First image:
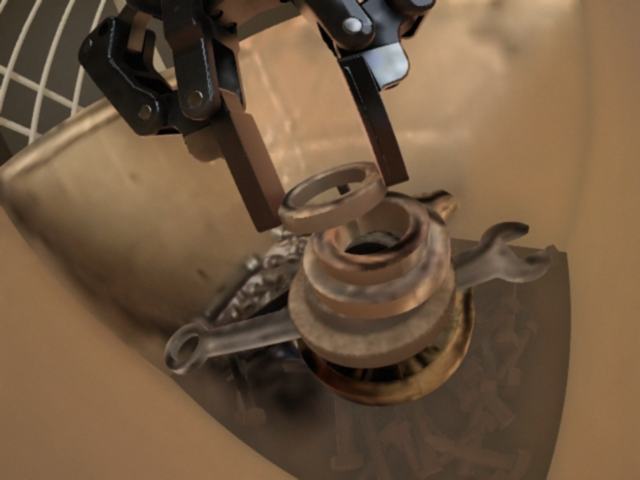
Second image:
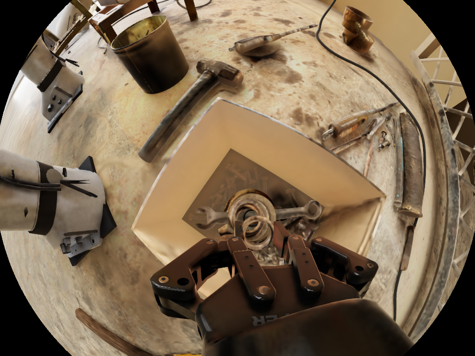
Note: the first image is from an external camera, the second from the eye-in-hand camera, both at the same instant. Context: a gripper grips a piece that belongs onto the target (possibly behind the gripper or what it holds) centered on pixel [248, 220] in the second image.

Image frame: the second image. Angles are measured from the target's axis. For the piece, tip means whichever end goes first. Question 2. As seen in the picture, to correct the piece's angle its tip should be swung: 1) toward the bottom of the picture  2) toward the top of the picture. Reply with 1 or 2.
1

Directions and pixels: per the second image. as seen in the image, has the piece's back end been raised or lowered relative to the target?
it's been lowered.

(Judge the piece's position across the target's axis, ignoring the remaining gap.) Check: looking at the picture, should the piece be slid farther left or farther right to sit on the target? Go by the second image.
Farther left

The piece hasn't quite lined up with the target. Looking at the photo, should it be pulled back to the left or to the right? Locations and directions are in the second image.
It should be pulled back to the left.

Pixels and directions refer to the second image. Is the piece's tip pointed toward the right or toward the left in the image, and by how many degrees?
Toward the left, 4°

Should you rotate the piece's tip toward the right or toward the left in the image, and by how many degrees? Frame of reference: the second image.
Toward the right, 4°

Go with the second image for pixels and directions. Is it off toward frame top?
No

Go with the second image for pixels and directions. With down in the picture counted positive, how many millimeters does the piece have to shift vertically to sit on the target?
-12 mm

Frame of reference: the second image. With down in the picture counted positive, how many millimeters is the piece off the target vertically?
12 mm
